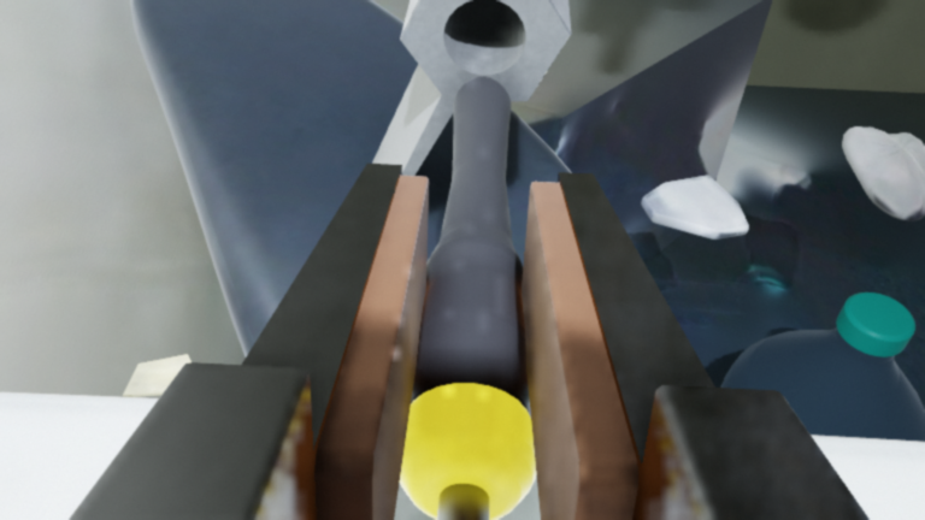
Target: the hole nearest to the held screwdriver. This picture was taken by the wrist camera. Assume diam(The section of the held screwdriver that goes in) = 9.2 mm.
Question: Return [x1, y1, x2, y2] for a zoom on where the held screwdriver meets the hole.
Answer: [300, 0, 630, 330]
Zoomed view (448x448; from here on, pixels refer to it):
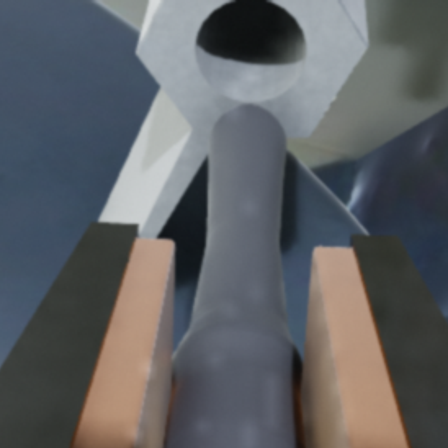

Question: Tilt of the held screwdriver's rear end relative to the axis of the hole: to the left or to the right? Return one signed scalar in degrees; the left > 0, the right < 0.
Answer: -1

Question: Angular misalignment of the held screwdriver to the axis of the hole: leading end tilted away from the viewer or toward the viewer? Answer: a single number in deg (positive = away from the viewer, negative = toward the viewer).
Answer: 4

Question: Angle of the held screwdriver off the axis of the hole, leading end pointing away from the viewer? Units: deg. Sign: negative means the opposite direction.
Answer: 4

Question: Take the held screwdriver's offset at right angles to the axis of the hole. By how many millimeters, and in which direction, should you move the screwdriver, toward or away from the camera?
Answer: 8.8 mm toward the camera

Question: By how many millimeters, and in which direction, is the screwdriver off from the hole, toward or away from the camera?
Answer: 8.8 mm away from the camera
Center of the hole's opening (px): (250, 52)
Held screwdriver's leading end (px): (248, 126)
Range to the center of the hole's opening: 12.7 cm
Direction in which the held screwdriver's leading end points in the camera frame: [0.04, -0.62, 0.78]
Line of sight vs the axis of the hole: 27°
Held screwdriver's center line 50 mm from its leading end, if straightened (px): (223, 427)
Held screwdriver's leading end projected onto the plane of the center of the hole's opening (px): (249, 119)
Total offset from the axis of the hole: 8.9 mm
